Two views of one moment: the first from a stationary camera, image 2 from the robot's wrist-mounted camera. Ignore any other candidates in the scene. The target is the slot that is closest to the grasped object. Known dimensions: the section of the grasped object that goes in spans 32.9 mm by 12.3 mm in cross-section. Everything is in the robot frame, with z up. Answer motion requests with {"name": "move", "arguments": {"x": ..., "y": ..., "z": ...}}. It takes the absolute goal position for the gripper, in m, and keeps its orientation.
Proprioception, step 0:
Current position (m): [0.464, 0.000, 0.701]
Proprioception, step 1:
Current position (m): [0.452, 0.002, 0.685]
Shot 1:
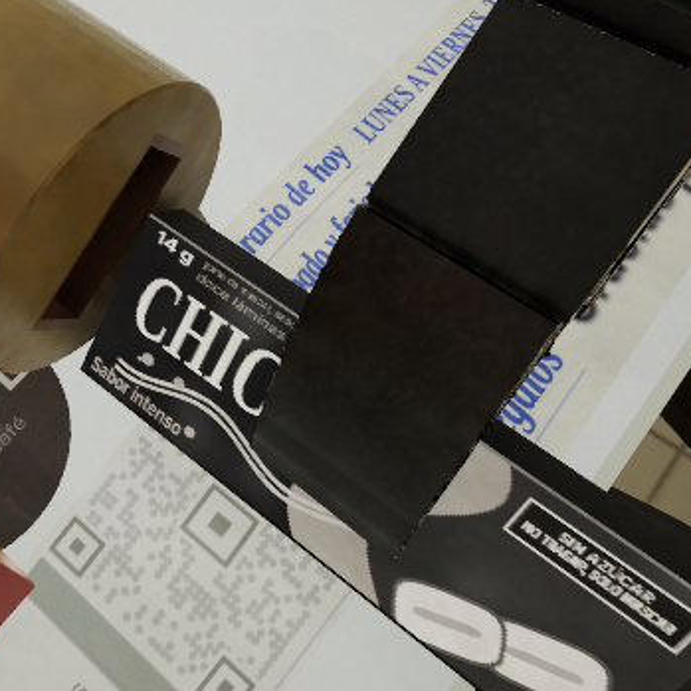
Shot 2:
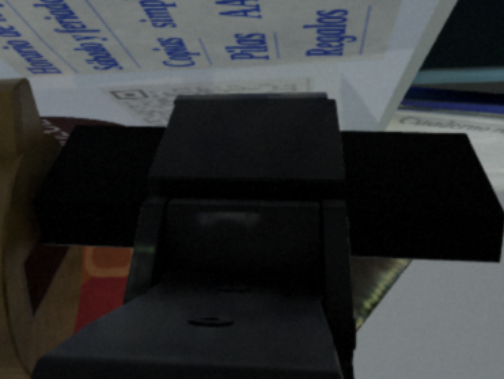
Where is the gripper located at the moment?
[0.452, 0.002, 0.685]
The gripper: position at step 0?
[0.464, 0.000, 0.701]
